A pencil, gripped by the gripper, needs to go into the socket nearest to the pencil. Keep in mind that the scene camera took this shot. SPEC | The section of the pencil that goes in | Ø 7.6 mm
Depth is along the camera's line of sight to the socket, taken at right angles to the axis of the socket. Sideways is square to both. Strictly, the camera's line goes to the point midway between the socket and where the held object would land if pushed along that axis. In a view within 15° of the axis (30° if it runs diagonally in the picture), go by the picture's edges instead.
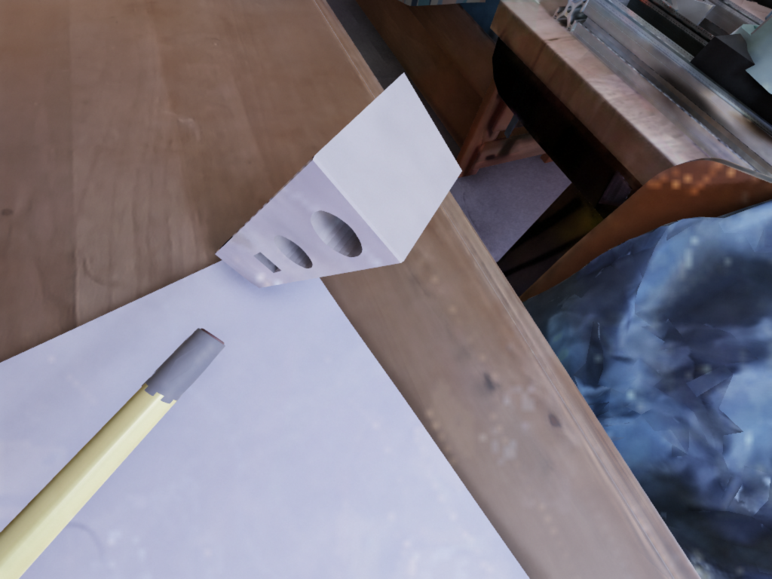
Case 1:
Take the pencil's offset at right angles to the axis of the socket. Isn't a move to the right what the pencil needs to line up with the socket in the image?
Yes
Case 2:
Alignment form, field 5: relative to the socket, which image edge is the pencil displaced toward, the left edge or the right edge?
Left edge
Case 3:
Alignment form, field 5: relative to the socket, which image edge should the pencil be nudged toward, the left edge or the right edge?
Right edge
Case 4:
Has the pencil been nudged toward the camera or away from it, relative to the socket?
Away from it
